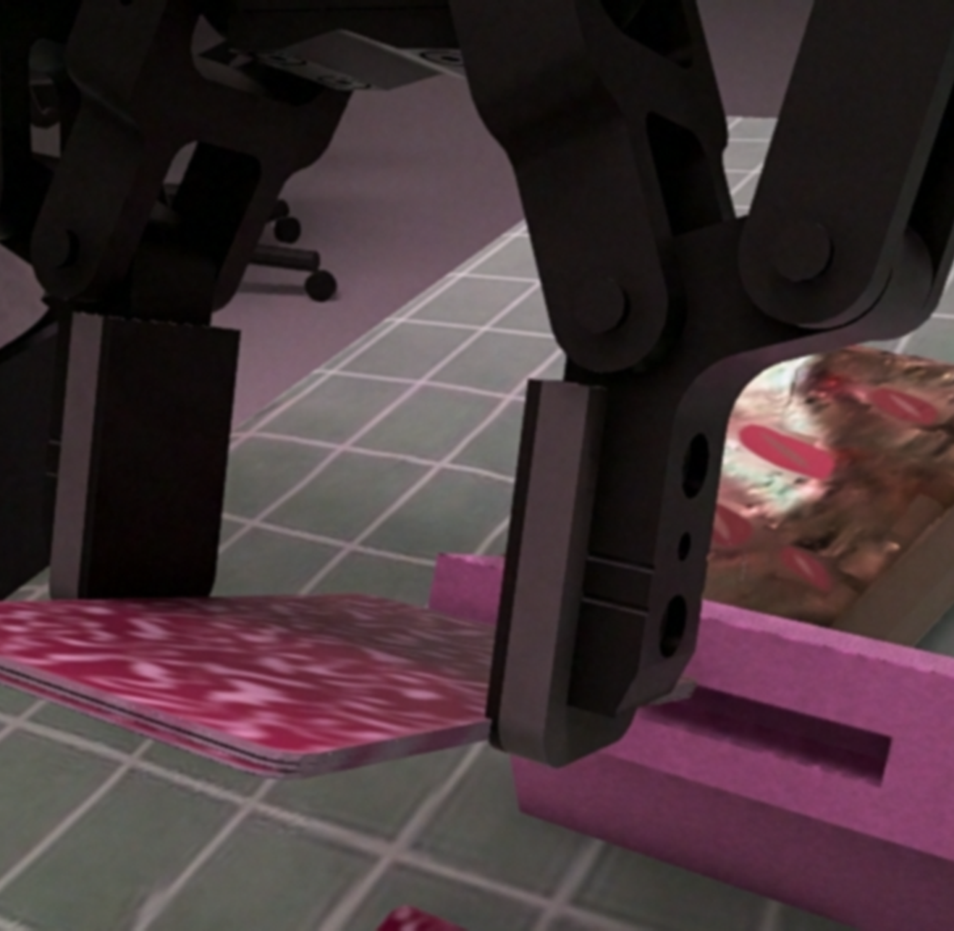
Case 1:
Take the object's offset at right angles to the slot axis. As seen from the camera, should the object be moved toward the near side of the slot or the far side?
near
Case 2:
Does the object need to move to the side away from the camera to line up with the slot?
No
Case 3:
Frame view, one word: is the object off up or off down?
up
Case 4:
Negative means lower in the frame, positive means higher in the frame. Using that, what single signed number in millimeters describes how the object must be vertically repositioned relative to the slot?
-13.1 mm
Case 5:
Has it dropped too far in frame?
No
